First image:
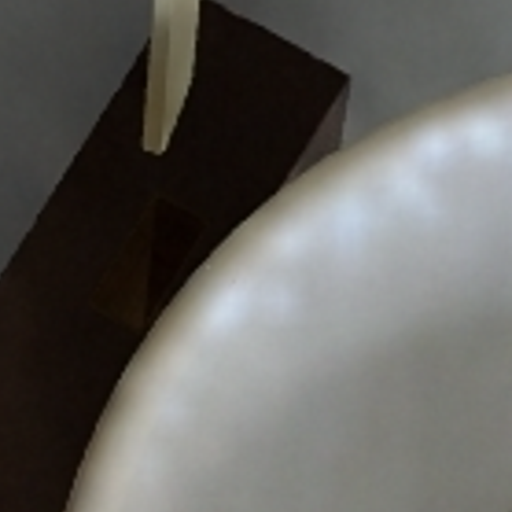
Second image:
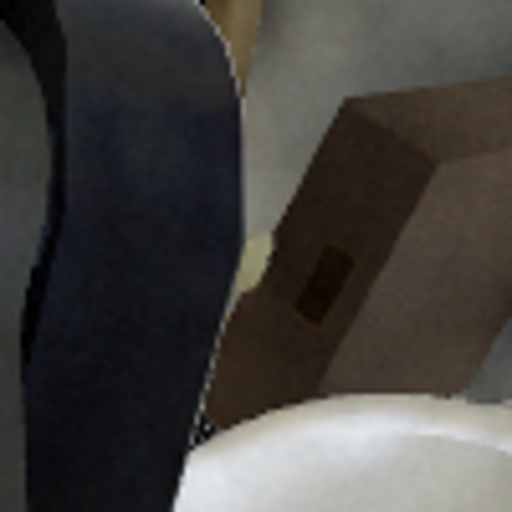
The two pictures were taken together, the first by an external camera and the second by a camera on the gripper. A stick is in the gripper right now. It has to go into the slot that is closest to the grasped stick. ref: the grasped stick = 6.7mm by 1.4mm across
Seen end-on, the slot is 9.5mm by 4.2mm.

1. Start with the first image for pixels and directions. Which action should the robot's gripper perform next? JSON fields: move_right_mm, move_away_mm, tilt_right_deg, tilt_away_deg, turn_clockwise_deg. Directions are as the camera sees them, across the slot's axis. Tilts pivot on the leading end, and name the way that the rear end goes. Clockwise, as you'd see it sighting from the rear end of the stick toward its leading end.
{"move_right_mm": -0.3, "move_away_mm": -5.2, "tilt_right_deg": 0, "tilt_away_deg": 0, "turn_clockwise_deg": 10}
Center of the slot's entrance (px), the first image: (149,262)
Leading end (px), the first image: (166,118)
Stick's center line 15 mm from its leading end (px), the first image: (173,44)
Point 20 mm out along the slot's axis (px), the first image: (157,171)
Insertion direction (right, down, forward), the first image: [0.04, 0.35, 0.93]
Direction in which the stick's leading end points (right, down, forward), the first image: [0.04, 0.35, 0.93]
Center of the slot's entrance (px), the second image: (324,284)
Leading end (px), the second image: (263,257)
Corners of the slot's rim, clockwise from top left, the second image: (328,241), (356,260), (319,328), (291,308)
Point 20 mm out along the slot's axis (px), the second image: (243,307)
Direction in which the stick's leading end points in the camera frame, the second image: [0.44, -0.12, 0.89]
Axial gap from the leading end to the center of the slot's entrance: 16.7 mm
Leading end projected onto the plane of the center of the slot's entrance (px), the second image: (329,241)
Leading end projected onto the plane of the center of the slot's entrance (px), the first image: (159,195)
